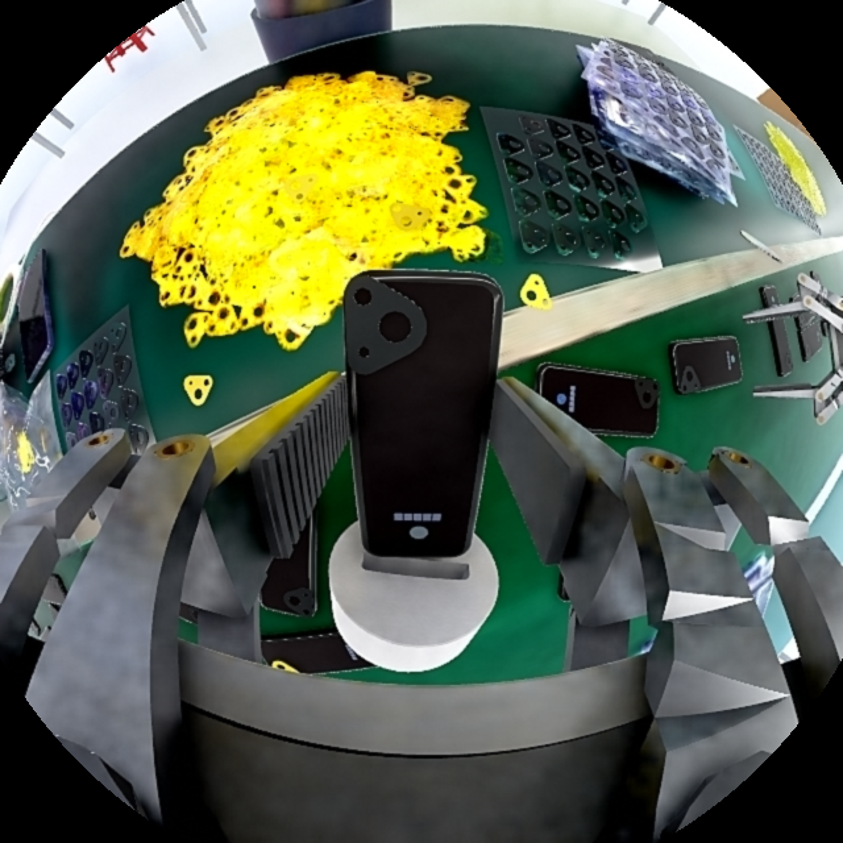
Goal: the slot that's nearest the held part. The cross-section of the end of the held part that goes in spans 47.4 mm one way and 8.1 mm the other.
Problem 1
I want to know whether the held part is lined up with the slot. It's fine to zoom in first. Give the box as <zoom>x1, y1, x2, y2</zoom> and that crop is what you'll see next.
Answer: <zoom>270, 200, 760, 690</zoom>
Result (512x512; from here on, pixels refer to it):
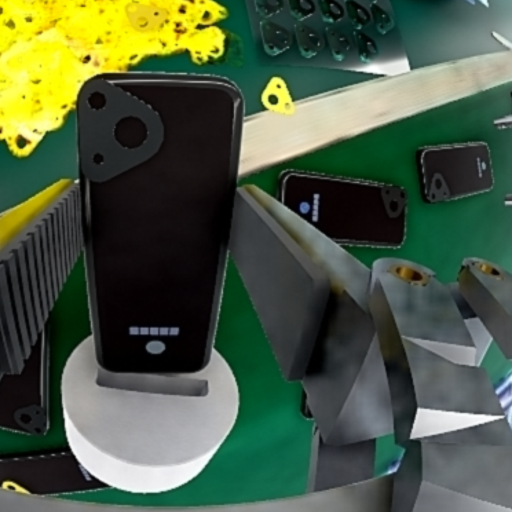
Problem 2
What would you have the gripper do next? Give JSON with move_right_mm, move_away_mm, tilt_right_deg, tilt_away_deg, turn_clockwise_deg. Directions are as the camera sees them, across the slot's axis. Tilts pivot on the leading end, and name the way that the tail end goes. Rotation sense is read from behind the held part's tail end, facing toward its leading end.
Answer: {"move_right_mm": 1.3, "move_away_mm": -4.6, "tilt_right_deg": 8, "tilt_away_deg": -3, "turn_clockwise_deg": 2}
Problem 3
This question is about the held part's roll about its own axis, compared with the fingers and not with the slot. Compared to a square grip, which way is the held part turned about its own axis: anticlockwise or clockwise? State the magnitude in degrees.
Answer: anticlockwise, 1 degree
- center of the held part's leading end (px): (153, 369)
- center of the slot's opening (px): (152, 384)
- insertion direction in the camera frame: [-0.15, 0.85, 0.50]
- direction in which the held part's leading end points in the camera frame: [-0.03, 0.89, 0.45]
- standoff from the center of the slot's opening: 0.42 cm
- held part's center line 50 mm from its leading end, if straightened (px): (174, 280)
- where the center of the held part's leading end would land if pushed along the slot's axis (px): (151, 375)
